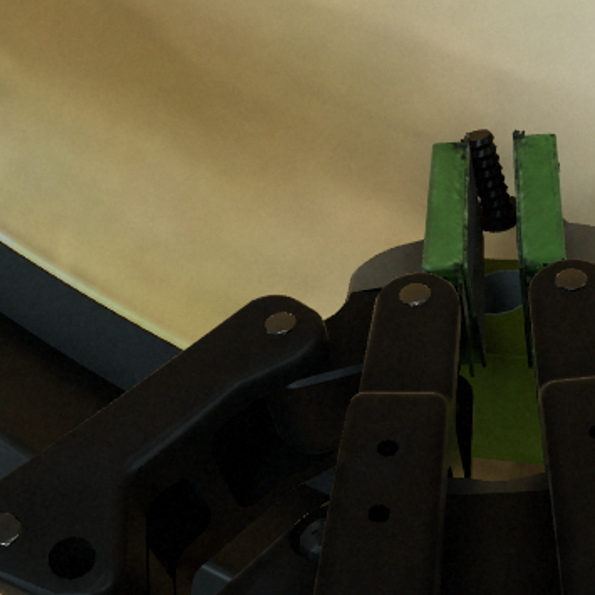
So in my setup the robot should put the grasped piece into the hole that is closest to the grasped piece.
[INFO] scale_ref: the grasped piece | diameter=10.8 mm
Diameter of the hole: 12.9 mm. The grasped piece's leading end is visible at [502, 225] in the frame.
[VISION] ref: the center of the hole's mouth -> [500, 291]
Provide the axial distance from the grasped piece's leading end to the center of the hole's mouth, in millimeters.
11.4 mm
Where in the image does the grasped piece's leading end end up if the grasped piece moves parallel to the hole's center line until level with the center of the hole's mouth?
[514, 270]
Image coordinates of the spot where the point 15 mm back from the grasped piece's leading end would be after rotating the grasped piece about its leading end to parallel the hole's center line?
[485, 160]
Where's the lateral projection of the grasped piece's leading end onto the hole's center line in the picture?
[487, 246]
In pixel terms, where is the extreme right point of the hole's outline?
[532, 283]
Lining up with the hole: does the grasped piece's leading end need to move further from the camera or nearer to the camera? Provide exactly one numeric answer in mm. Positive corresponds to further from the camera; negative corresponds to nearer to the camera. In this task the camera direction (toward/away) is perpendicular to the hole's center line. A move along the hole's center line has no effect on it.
-5.5
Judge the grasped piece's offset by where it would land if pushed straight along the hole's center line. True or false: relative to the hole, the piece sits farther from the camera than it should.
True
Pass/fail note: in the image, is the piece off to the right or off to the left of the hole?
Off to the right
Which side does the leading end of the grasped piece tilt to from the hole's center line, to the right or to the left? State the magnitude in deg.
right, 0.7°
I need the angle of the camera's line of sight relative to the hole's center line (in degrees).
51.7°
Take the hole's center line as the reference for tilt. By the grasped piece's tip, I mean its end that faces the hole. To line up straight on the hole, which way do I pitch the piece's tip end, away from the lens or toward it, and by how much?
Away from the lens, 6.4°
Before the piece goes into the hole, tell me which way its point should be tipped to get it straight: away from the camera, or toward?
Away
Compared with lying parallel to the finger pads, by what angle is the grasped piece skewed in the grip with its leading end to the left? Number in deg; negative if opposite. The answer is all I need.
-9.4
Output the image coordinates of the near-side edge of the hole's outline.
[505, 311]
